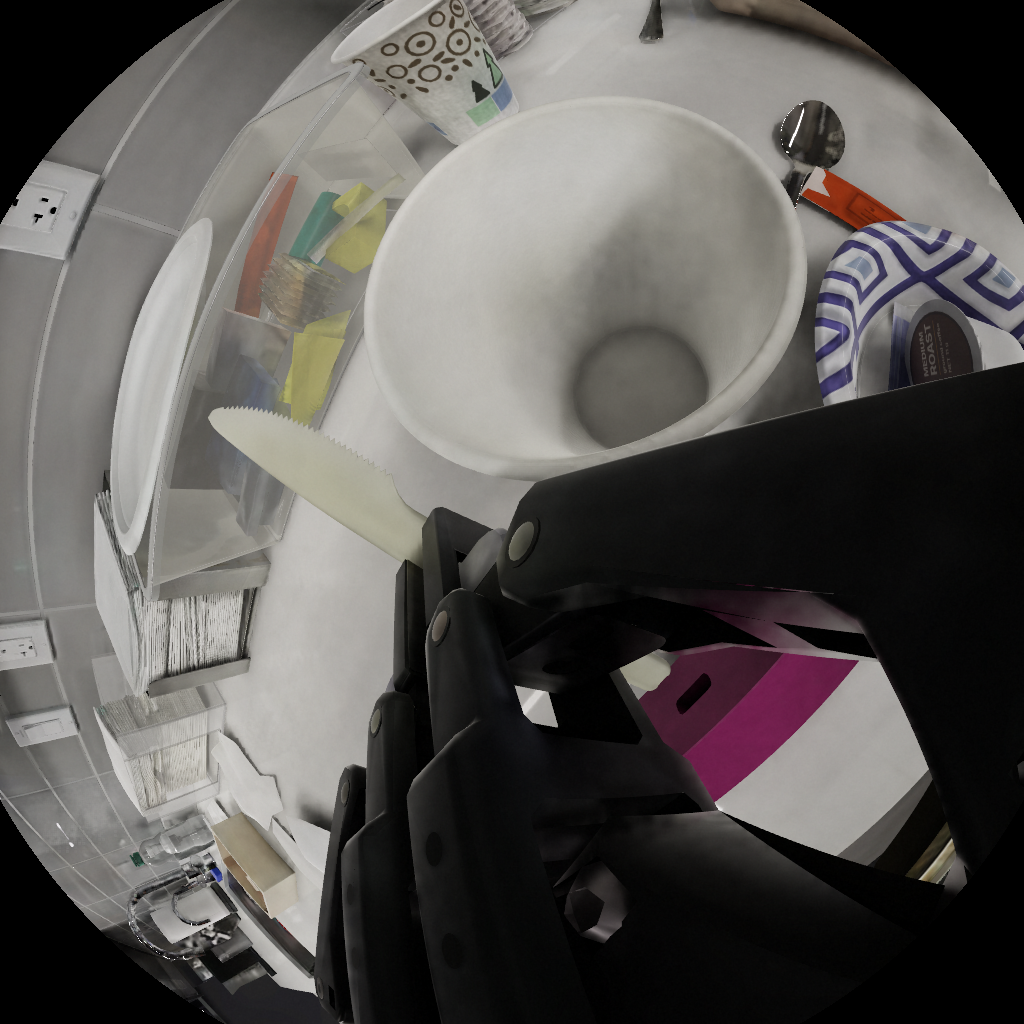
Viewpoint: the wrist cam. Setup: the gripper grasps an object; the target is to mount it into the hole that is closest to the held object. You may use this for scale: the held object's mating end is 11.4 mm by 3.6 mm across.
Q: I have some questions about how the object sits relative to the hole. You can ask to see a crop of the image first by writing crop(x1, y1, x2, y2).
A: crop(630, 620, 760, 750)
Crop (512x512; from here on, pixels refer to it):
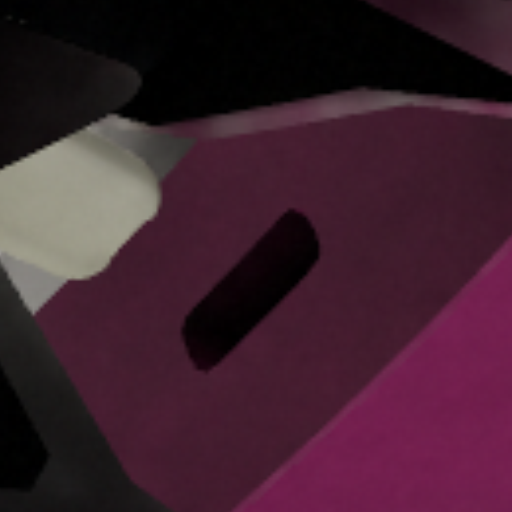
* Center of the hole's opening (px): [249, 291]
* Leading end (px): [125, 232]
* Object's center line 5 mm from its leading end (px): [75, 206]
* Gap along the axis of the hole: 17.2 mm
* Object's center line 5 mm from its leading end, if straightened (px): [76, 207]
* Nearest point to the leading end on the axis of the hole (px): [98, 216]
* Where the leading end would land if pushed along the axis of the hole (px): [278, 307]
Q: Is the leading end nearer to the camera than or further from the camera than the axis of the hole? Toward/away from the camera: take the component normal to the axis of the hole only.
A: Nearer
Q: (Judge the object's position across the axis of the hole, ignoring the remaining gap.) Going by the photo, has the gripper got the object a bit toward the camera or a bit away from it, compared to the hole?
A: A bit toward the camera, 4.1 mm.
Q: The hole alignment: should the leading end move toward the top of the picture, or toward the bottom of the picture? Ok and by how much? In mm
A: 0.1 mm up
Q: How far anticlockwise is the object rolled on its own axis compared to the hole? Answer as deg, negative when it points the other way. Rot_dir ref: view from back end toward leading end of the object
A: -1
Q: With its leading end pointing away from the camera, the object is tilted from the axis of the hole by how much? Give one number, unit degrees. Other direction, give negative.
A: -1
